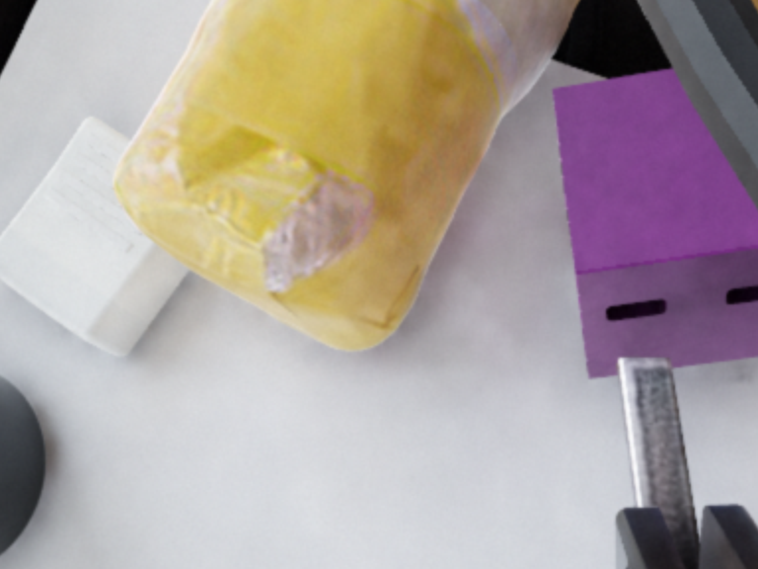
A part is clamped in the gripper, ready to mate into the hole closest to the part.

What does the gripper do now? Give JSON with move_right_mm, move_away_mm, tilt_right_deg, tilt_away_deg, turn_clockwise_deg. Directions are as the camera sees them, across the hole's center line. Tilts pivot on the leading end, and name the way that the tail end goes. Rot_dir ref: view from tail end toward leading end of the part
{"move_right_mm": 0.2, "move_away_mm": -2.1, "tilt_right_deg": 1, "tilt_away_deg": 0, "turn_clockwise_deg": -13}
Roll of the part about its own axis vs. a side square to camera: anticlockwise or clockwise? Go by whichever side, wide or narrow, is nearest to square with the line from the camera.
Clockwise
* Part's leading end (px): [643, 360]
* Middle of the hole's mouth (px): [636, 310]
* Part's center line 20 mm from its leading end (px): [655, 449]
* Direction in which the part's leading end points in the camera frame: [-0.04, -0.89, 0.45]
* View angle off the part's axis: 58°
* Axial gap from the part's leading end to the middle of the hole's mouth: 10.7 mm
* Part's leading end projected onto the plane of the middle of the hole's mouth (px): [636, 316]
